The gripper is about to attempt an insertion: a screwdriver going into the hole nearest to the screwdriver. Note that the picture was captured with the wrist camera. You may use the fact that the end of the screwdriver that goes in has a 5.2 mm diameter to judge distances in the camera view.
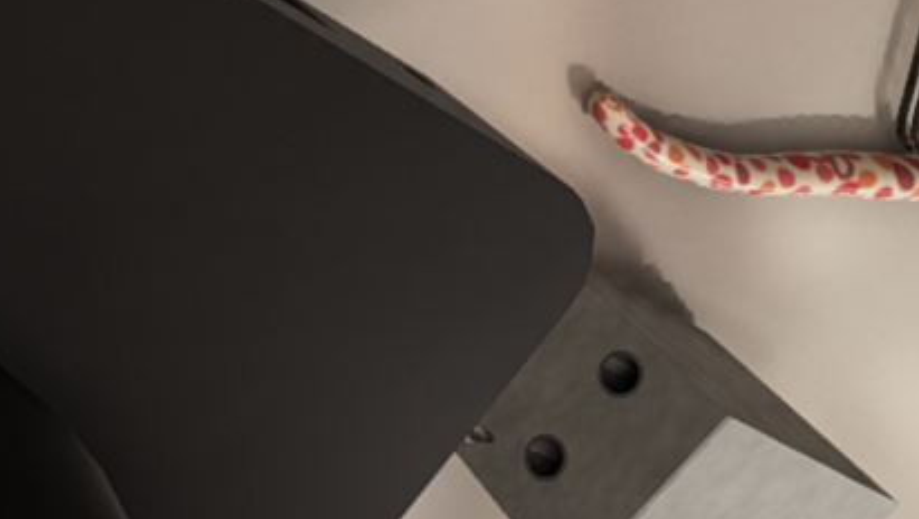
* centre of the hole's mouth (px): [545, 457]
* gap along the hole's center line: 12.9 mm
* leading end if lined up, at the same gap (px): [493, 433]
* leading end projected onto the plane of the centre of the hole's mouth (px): [542, 462]
